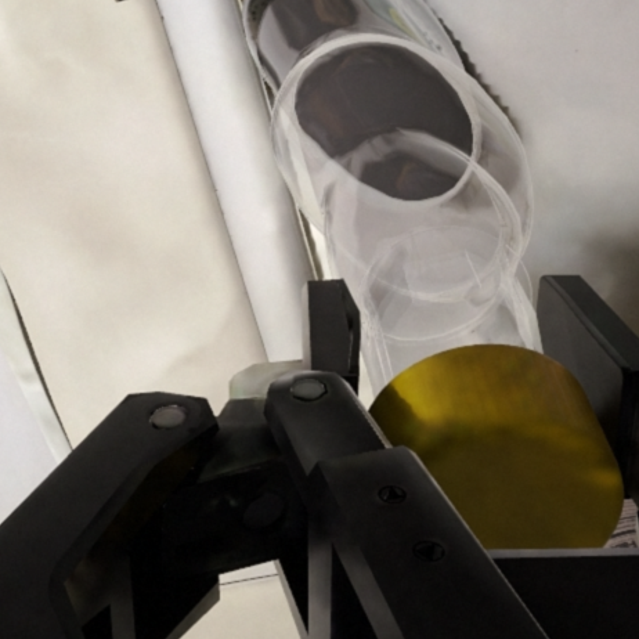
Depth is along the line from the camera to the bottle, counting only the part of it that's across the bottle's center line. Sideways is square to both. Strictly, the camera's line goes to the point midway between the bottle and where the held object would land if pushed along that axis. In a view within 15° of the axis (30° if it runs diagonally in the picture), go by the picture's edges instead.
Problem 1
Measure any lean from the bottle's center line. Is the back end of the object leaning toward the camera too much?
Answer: No
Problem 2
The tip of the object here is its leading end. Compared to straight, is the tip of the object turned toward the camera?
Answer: Yes
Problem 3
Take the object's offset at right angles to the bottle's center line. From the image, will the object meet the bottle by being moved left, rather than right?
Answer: No
